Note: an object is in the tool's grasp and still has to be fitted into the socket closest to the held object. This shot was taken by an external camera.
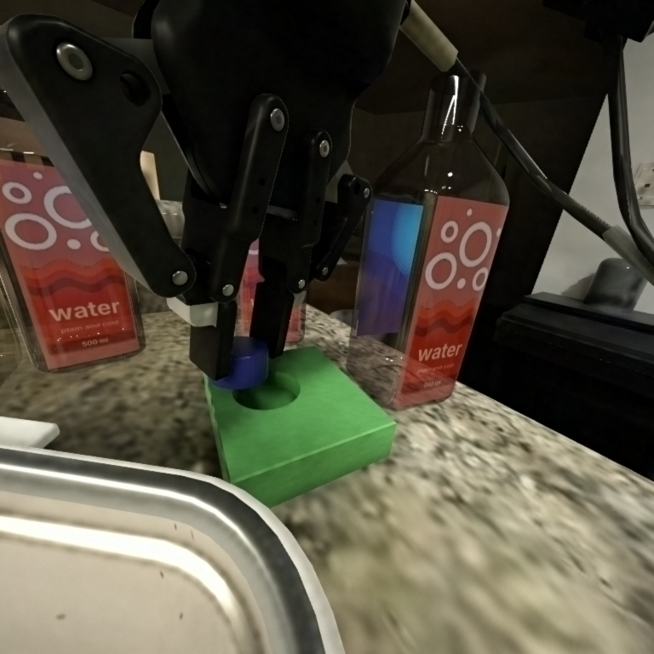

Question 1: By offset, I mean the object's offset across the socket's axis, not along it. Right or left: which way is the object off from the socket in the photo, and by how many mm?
Left, 14.5 mm
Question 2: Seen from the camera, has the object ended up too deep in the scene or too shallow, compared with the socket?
Too deep
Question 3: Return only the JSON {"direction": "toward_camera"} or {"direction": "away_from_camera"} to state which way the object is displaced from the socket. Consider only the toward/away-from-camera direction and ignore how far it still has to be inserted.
{"direction": "away_from_camera"}
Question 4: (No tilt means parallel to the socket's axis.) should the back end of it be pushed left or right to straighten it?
left
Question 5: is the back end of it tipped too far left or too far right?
right
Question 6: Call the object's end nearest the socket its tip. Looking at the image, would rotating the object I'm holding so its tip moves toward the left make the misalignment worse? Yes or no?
Yes
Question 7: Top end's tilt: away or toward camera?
away
